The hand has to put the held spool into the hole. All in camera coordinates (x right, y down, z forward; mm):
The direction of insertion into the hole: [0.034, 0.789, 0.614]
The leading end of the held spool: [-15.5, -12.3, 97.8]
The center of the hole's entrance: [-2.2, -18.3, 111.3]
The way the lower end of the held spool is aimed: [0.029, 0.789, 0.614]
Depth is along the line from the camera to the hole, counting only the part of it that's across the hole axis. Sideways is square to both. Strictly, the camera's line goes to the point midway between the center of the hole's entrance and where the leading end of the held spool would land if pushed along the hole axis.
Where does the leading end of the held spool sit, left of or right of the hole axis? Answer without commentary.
left

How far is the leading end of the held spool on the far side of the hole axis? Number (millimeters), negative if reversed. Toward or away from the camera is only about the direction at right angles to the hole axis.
-13

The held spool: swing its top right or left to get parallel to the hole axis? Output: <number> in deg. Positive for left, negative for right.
0
